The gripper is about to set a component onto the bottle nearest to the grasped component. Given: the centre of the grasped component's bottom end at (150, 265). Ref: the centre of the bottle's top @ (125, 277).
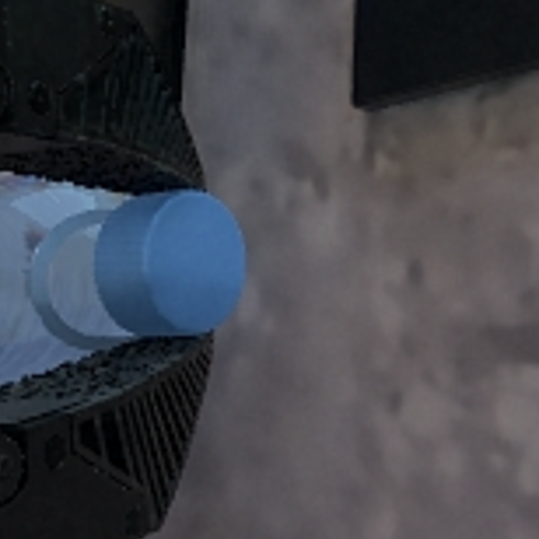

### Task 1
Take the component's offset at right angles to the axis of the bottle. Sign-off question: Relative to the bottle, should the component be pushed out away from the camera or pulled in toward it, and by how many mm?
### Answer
In toward the camera, 2.5 mm
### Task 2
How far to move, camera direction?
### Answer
2.5 mm toward the camera.
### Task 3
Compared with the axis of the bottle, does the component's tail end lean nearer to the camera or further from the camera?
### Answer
further
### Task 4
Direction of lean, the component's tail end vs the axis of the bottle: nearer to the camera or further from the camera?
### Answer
further
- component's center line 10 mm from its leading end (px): (186, 262)
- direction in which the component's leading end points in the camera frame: [-0.89, 0.10, 0.44]
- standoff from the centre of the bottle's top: 0.0070 m
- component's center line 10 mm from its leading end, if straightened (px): (173, 263)
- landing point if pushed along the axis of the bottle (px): (135, 267)
